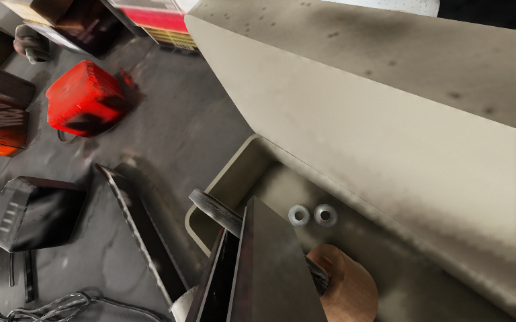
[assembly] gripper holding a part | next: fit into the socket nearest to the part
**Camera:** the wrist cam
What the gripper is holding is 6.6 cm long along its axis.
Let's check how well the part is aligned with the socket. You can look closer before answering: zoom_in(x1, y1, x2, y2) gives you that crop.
zoom_in(260, 212, 370, 322)
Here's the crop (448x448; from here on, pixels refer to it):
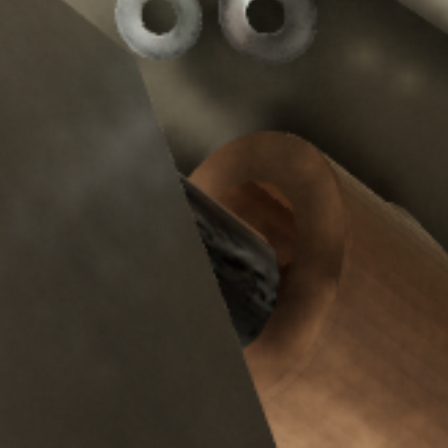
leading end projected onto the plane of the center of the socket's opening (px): (246, 303)
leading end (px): (230, 292)

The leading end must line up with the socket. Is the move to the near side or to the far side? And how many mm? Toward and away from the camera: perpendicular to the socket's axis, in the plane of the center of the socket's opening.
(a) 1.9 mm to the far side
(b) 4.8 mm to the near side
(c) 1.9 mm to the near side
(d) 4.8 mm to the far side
d

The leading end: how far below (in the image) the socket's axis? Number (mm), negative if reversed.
3.7

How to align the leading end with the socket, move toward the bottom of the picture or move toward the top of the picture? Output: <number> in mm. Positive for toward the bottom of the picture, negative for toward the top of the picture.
-3.7
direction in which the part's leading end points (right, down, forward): [0.77, 0.62, 0.12]

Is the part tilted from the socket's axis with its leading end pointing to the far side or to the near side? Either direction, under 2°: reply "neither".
neither
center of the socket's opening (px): (236, 252)

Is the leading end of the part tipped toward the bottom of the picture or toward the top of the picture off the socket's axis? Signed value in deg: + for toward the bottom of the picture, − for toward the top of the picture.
0
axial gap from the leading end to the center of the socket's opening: 2.3 mm
